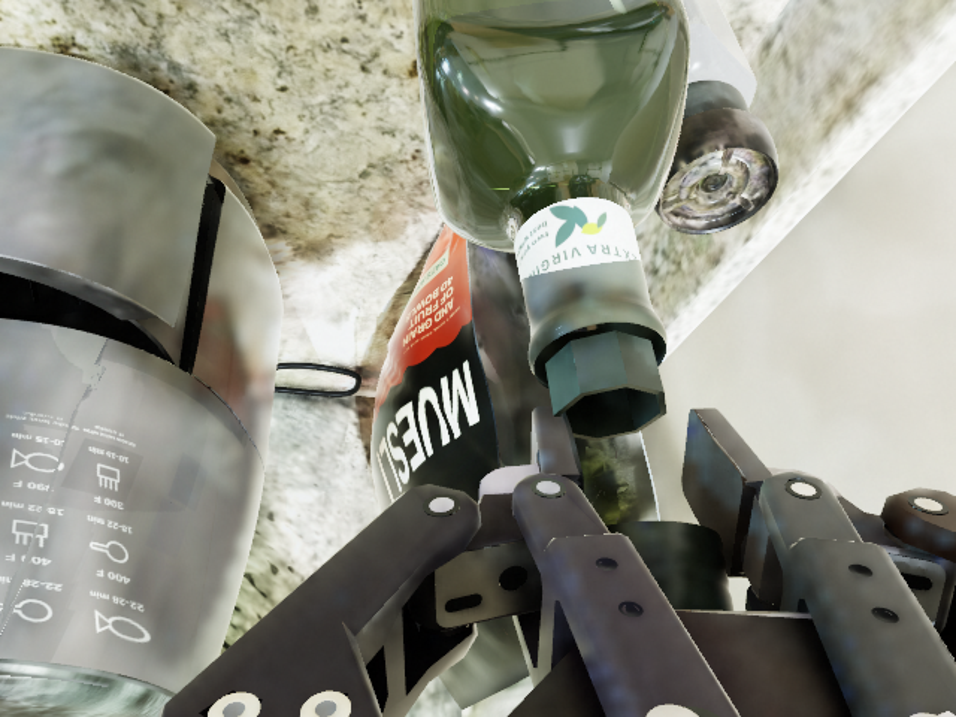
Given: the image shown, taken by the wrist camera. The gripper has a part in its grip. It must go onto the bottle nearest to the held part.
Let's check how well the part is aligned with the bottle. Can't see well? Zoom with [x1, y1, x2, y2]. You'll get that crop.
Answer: [450, 320, 750, 620]
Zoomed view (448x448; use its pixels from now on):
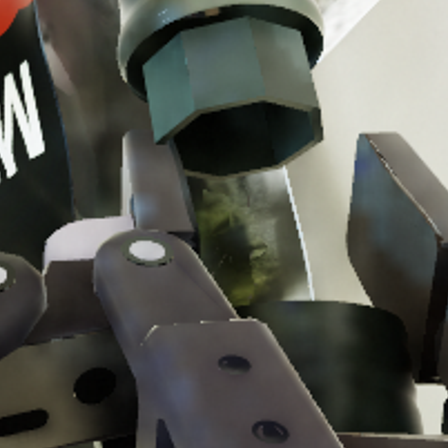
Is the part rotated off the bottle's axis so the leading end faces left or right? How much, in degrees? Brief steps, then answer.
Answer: Leading end at [287, 335]
10 mm back along its center line: [295, 410]
If it were straight, that would be at [303, 409]
The difference has a component of 8.0 px left
At about 7.7 px/mm, that's 8.0 / 7.7 = 1.0 mm
Its tail end leans asin(1.0 / 10) = 6° that way, so its leading end points right
Answer: Right, 6°
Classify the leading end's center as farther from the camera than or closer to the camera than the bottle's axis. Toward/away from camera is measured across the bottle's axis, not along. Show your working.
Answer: Leading end at [287, 335], bottle at [241, 140]
Gap along the axis ≈ 28.4 mm
Pushed straight on, it lands at [247, 152]
Its miss has a component of 12.8 px farther from the camera
Scale that way ≈ 3.04 px/mm
Offset = 12.8 / 3.04 = 4.2 mm
Answer: Farther
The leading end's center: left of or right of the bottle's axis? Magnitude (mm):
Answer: Right, 0.6 mm
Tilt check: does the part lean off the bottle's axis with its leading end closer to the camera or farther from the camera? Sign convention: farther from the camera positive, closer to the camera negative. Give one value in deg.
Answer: -1
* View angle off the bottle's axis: 63°
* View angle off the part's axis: 74°
